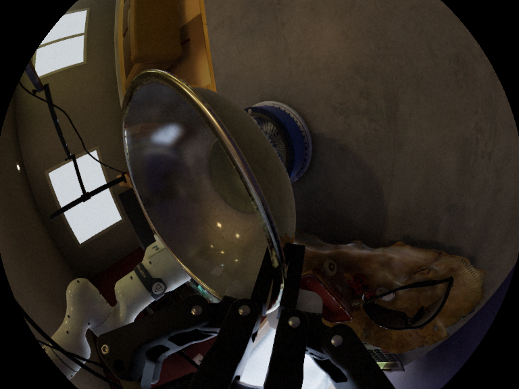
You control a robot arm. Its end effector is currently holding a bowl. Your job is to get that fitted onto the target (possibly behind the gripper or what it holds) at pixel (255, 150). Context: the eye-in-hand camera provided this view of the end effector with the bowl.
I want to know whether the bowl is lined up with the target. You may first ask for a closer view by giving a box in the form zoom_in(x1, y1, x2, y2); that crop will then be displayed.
zoom_in(120, 70, 360, 310)
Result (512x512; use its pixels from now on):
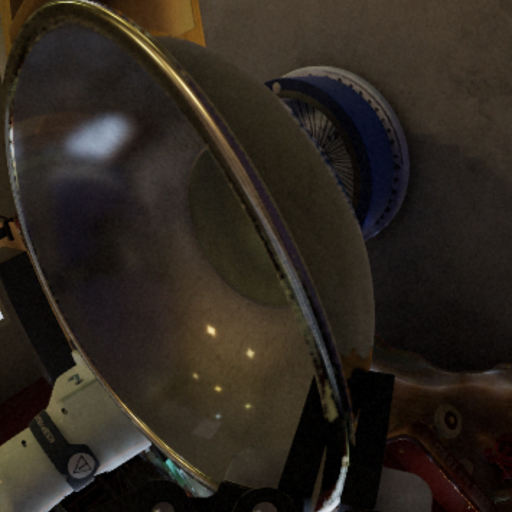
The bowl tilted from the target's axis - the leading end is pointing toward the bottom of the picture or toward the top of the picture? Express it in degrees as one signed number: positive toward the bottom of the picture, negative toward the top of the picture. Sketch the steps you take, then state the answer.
Leading end at (246, 228)
50 mm back along its center line: (158, 277)
If it were straight, that would be at (157, 275)
The difference has a component of 2.2 px toward the bottom of the picture
At about 2.61 px/mm, that's 2.2 / 2.61 = 0.8 mm
Its tail end leans asin(0.8 / 50) = 1° that way, so its leading end points toward the top of the picture
Final answer: -1
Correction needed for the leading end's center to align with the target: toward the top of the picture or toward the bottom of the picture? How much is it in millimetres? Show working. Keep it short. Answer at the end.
Leading end at (246, 228), target at (288, 171)
Gap along the axis ≈ 35.4 mm
Pushed straight on, it lands at (294, 204)
Its miss has a component of 31.9 px toward the bottom of the picture
Scale that way ≈ 1.95 px/mm
Offset = 31.9 / 1.95 = 16.4 mm
Final answer: 16.4 mm up
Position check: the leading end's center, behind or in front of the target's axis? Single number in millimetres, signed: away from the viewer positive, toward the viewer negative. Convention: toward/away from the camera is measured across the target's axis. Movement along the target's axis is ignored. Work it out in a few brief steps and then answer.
Leading end at (246, 228), target at (288, 171)
Gap along the axis ≈ 35.4 mm
Pushed straight on, it lands at (294, 204)
Its miss has a component of 8.2 px away from the viewer
Scale that way ≈ 1.44 px/mm
Offset = 8.2 / 1.44 = 5.7 mm
Final answer: +5.7
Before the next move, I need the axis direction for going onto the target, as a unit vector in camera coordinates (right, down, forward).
[0.61, -0.42, 0.68]
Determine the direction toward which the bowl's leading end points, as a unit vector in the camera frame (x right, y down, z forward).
[0.60, -0.43, 0.68]
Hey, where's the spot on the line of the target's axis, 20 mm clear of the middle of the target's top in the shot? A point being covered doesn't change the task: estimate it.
(262, 182)
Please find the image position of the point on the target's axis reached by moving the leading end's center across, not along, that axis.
(238, 191)
